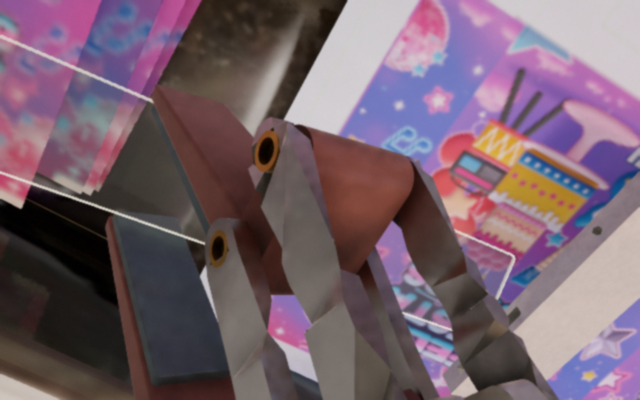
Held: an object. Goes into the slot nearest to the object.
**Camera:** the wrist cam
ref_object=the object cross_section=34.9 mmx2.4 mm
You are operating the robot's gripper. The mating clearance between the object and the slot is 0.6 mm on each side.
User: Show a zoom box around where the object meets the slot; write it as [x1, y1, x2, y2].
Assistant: [330, 100, 630, 400]
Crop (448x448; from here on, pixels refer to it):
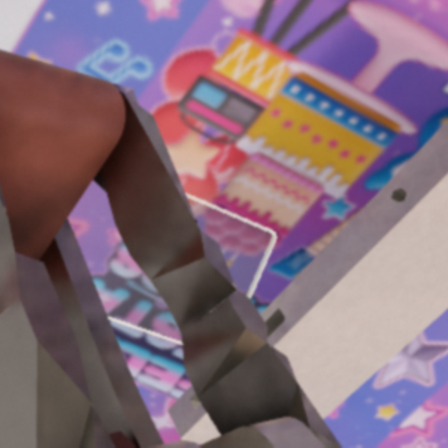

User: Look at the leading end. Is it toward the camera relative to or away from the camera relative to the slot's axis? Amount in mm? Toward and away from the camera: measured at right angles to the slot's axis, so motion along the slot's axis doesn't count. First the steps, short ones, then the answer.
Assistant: Leading end at [250, 295], slot at [235, 361]
Gap along the axis ≈ 3.2 mm
Pushed straight in, it lands at [258, 298]
Its miss has a component of 7.8 px toward the camera
Scale that way ≈ 3.19 px/mm
Offset = 7.8 / 3.19 = 2.4 mm
=> 2.4 mm toward

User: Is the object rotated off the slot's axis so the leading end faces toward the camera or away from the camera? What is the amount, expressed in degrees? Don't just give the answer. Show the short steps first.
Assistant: Leading end at [250, 295]
50 mm back along its center line: [83, 231]
If it were straight, that would be at [95, 243]
The difference has a component of 16.6 px away from the camera
At about 2.58 px/mm, that's 16.6 / 2.58 = 6.4 mm
Its rear end leans asin(6.4 / 50) = 7° that way, so its leading end points toward the camera
=> 7° toward

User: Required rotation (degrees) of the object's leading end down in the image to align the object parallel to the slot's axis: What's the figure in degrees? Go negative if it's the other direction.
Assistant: -3

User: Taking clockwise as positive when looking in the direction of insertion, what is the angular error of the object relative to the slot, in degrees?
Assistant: -24°
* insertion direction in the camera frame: [0.85, 0.32, 0.42]
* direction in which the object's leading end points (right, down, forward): [0.88, 0.36, 0.29]
